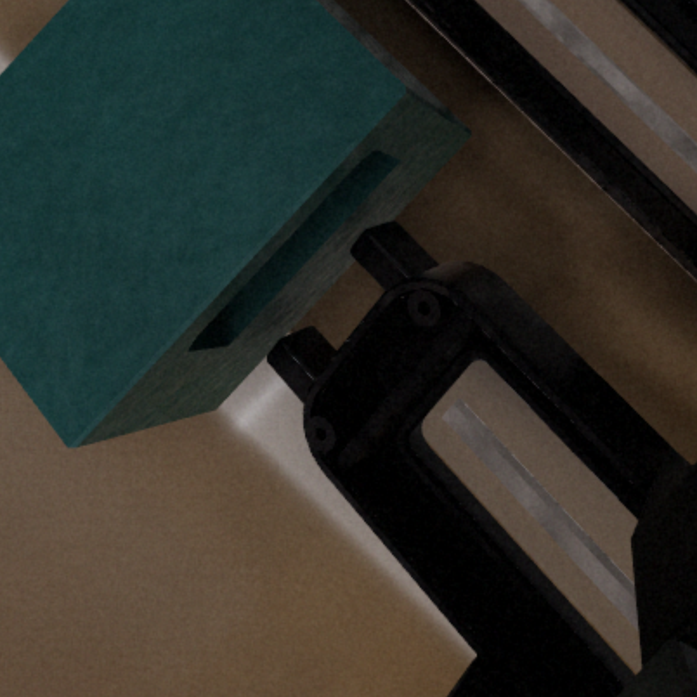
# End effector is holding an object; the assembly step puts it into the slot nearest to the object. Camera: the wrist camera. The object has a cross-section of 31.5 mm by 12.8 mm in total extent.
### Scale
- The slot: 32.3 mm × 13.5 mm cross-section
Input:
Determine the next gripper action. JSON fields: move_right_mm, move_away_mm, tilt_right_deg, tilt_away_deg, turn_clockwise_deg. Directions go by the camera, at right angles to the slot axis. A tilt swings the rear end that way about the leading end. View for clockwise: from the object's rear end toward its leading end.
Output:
{"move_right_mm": 0.1, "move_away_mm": -14.8, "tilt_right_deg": 0, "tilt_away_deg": 1, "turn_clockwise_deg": 17}
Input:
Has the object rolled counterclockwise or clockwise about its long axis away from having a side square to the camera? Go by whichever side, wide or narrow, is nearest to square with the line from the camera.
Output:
counterclockwise
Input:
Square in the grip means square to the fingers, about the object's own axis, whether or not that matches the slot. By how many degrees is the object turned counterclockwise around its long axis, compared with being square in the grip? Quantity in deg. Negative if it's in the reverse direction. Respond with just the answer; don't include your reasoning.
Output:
11
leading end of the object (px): x=328, y=288
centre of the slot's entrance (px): x=296, y=252
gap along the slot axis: 3 mm
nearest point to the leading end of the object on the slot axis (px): x=311, y=267
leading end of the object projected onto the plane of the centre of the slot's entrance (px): x=315, y=273
